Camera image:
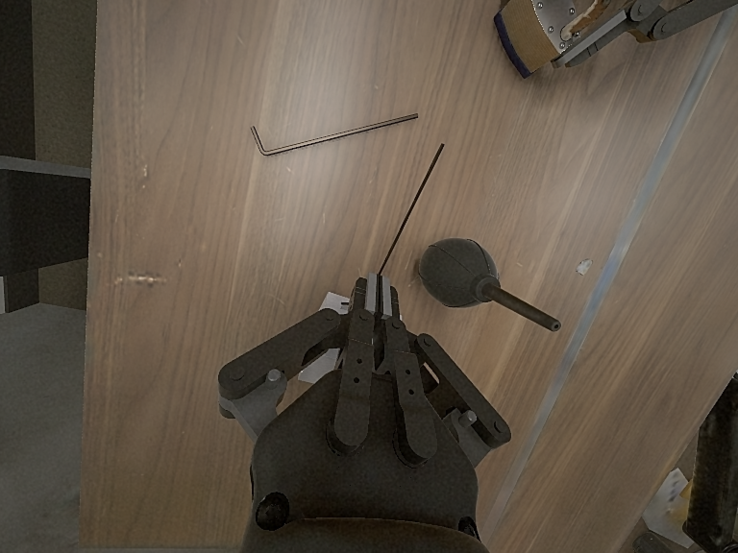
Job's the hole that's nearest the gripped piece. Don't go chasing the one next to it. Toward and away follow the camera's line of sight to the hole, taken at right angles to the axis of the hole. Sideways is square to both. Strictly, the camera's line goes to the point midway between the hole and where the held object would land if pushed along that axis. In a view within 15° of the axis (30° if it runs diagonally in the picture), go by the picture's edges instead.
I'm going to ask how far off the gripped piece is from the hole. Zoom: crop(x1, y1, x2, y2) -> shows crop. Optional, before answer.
crop(300, 210, 420, 330)
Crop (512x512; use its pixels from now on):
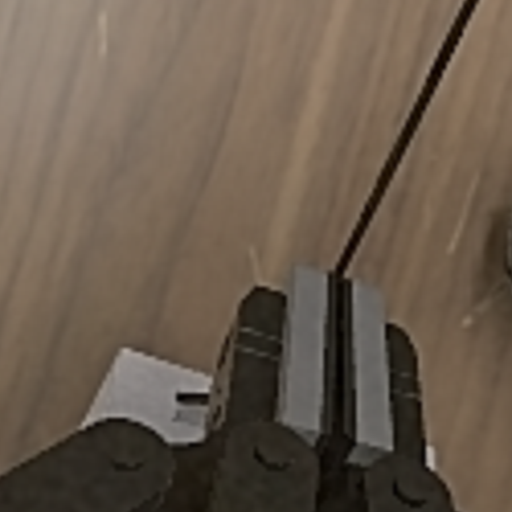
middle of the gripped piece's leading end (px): [225, 405]
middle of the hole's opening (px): [227, 431]
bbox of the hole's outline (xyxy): [173, 408, 280, 452]
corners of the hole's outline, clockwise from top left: [175, 408], [280, 441], [278, 452], [173, 419]
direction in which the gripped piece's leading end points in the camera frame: [-0.33, 0.71, 0.62]
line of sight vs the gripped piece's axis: 44.7°
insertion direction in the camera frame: [-0.39, 0.62, 0.68]
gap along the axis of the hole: 5.9 mm
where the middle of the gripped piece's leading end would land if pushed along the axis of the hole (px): [213, 424]
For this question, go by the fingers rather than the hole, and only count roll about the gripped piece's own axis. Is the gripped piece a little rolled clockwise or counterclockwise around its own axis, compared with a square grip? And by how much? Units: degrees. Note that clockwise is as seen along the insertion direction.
16.6° counterclockwise
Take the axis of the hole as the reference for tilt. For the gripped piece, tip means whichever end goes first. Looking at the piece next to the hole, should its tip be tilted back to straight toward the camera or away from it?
Its tip should be tilted back away from the camera.
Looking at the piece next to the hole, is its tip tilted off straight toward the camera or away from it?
Its tip is tilted off toward the camera.
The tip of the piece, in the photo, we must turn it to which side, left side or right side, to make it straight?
left
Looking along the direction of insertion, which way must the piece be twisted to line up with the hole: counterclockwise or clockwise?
clockwise
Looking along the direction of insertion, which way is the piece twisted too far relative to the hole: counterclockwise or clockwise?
counterclockwise
